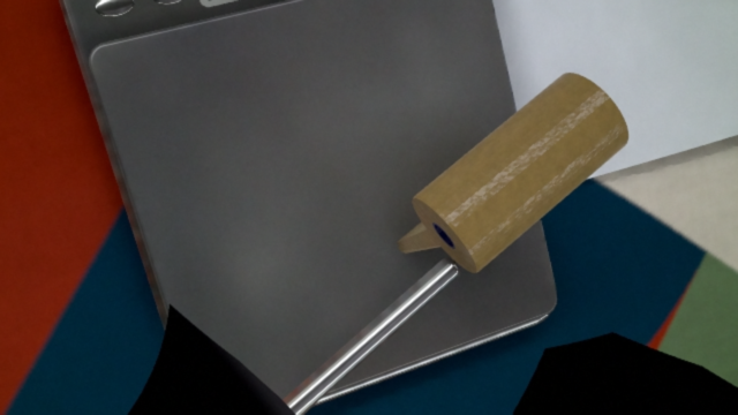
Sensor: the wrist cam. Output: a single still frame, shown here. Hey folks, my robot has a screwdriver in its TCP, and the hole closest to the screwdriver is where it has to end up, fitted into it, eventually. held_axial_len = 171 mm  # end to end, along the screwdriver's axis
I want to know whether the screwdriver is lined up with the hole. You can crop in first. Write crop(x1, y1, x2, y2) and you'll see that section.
crop(320, 210, 500, 390)
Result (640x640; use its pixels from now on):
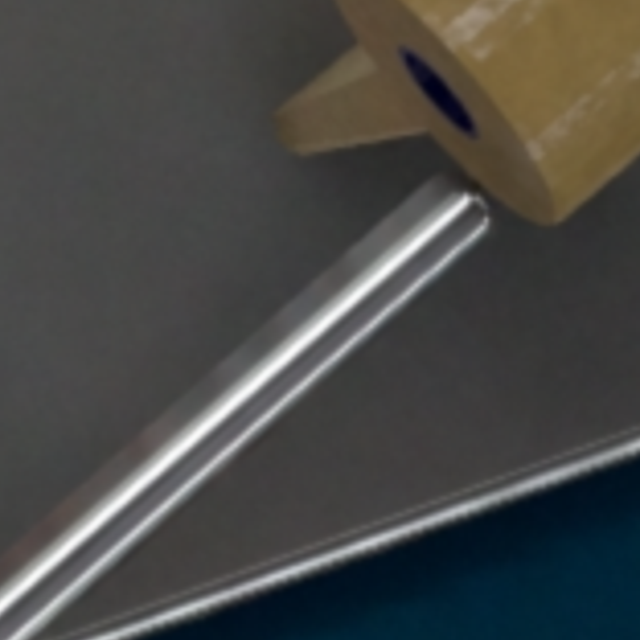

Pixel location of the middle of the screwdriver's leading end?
(478, 192)

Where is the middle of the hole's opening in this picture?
(438, 92)

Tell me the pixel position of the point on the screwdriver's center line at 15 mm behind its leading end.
(264, 381)

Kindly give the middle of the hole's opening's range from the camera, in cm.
13.8 cm

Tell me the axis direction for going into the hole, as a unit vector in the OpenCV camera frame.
[0.77, -0.63, 0.15]

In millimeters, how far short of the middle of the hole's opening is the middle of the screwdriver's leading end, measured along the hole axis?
2 mm

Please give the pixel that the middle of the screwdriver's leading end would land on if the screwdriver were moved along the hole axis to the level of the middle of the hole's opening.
(499, 174)

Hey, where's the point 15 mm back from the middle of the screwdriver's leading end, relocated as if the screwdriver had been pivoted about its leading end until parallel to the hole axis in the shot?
(260, 377)

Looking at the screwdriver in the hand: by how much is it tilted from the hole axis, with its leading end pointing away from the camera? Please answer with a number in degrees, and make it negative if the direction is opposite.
0

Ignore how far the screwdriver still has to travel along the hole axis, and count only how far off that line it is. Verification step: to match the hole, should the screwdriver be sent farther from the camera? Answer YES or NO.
NO

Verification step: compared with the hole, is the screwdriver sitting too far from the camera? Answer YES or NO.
YES
